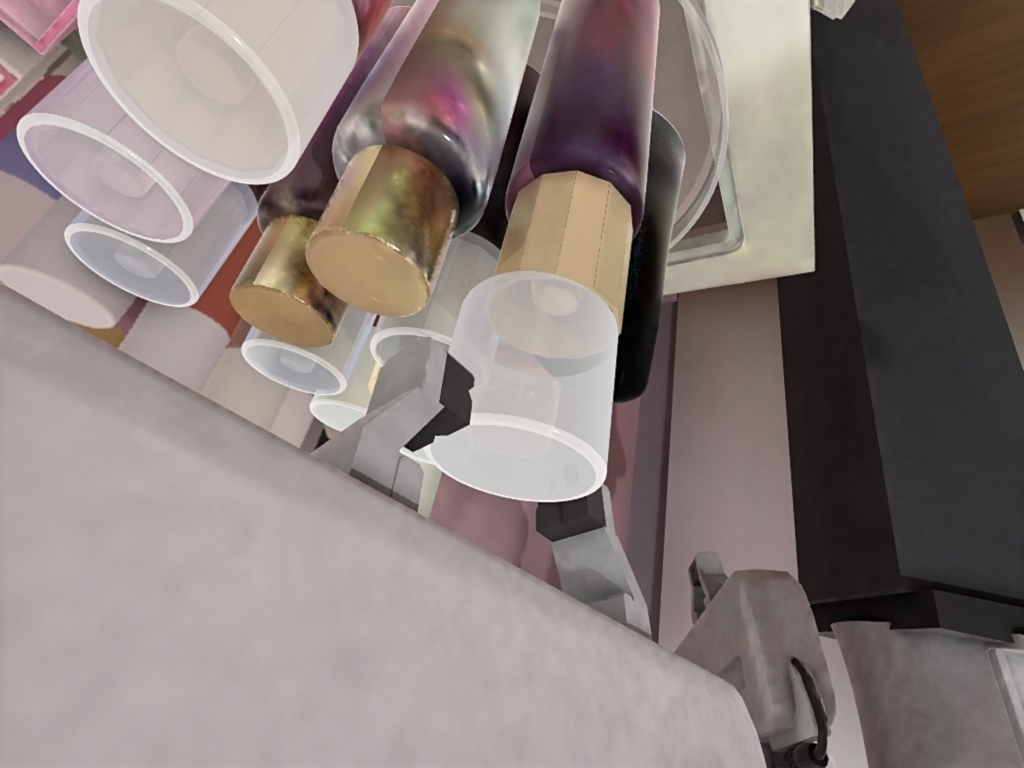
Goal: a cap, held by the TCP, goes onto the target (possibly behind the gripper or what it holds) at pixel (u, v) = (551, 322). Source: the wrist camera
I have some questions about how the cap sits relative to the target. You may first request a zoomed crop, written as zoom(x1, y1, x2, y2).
zoom(370, 240, 660, 530)
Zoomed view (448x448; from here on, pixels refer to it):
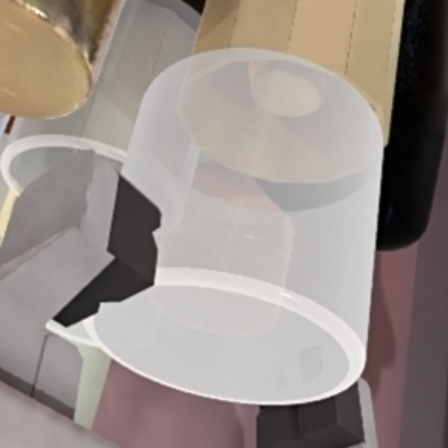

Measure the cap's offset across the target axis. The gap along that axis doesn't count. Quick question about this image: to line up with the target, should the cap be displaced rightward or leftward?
It should be displaced rightward.

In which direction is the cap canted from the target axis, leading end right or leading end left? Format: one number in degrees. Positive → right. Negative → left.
-1

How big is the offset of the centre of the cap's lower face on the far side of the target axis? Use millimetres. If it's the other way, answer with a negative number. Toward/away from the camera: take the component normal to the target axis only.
0.3

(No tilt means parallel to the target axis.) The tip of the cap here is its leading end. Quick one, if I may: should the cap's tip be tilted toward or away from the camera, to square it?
Toward

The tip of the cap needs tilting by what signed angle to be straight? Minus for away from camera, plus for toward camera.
+5°
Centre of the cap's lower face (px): (259, 139)
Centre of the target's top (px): (279, 126)
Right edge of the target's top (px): (385, 148)
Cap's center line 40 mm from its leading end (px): (223, 317)
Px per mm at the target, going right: 5.0
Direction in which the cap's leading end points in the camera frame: [0.18, -0.82, 0.54]
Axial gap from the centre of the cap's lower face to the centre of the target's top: 3.8 mm
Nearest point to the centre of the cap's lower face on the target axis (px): (276, 142)
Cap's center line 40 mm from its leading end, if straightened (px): (219, 324)
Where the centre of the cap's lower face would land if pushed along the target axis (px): (262, 124)
